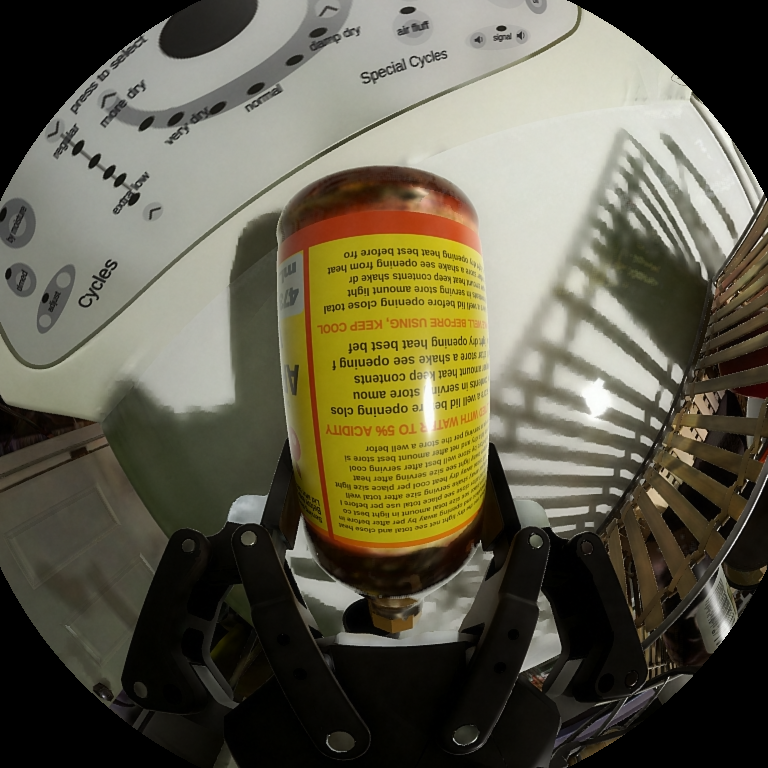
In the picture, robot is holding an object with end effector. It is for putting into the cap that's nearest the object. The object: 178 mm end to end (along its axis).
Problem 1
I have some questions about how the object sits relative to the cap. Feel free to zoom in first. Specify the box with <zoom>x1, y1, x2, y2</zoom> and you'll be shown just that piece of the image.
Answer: <zoom>300, 480, 500, 680</zoom>
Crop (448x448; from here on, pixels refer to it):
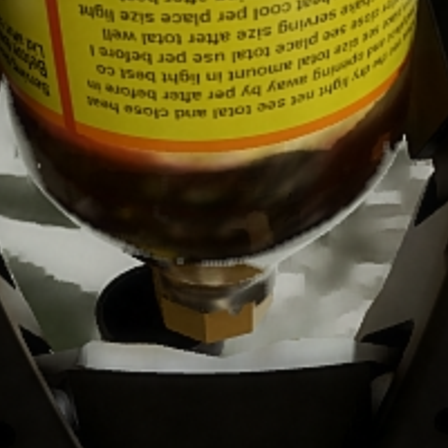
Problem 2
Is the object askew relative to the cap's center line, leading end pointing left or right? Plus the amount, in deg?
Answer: 1° left
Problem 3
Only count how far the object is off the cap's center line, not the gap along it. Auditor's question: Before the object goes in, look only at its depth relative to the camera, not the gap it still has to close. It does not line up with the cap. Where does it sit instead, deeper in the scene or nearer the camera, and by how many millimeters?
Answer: Nearer the camera, 5.1 mm
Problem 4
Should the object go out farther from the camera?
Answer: Yes
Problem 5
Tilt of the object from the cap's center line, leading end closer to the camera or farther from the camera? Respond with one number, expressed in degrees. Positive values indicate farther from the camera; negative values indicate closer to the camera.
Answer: -1
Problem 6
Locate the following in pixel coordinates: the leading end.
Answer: [213, 300]
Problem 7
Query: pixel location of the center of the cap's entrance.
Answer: [159, 306]
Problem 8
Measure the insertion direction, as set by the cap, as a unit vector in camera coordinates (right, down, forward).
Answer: [0.07, 0.99, 0.14]
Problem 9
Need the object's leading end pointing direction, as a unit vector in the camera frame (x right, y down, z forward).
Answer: [0.05, 0.99, 0.13]
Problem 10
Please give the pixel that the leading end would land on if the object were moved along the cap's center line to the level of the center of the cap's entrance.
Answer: [215, 316]
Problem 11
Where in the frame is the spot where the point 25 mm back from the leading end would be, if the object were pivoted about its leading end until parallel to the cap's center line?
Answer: [207, 231]
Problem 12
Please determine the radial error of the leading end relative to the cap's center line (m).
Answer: 0.0133
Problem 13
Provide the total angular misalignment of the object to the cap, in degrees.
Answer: 1
